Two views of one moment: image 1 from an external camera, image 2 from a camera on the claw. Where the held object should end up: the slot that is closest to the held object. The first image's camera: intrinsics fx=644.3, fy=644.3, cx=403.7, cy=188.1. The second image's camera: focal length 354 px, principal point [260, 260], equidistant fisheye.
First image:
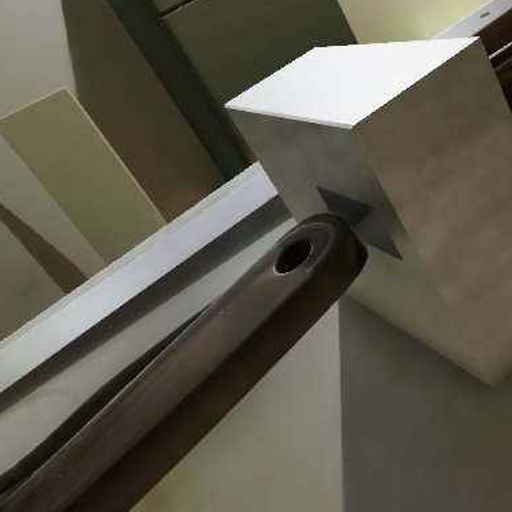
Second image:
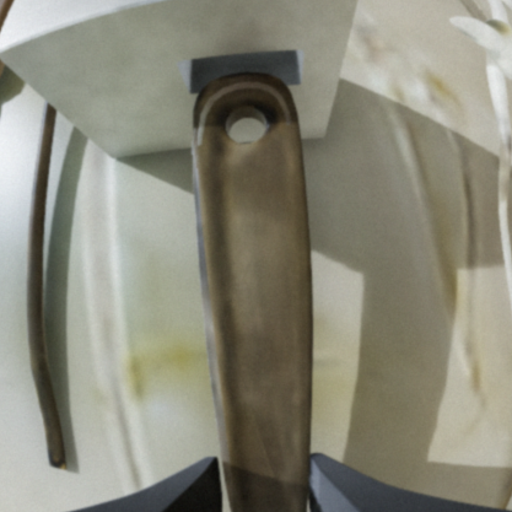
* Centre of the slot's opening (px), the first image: [356, 220]
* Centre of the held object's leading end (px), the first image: [348, 226]
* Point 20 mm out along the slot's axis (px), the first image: [279, 280]
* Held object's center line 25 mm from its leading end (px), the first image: [259, 314]
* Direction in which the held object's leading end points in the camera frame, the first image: [0.68, -0.67, 0.29]
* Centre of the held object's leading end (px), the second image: [243, 79]
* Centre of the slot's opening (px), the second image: [242, 72]
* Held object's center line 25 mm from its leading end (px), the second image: [248, 186]
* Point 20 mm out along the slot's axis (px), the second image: [245, 149]
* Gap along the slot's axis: 2.2 mm
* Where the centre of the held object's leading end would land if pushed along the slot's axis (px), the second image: [243, 71]
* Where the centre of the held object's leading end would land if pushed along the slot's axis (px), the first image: [356, 220]

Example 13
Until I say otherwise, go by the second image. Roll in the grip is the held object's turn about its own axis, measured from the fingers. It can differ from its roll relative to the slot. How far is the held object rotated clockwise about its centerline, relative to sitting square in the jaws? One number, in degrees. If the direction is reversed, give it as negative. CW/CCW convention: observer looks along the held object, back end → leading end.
-1.1

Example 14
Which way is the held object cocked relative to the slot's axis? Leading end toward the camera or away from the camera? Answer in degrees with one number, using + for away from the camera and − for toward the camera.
-7.6

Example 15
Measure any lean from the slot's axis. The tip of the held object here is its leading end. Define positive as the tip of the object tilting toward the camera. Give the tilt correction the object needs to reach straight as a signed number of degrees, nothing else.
-7.6

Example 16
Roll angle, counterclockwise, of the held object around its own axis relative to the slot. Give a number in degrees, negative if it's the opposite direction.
-1.4

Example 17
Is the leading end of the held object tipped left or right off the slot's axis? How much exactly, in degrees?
Left, 0.1°

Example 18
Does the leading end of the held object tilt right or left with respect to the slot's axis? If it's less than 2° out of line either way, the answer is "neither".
neither

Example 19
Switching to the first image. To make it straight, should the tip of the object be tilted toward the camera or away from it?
The tip should be tilted 3.7° away from the camera.
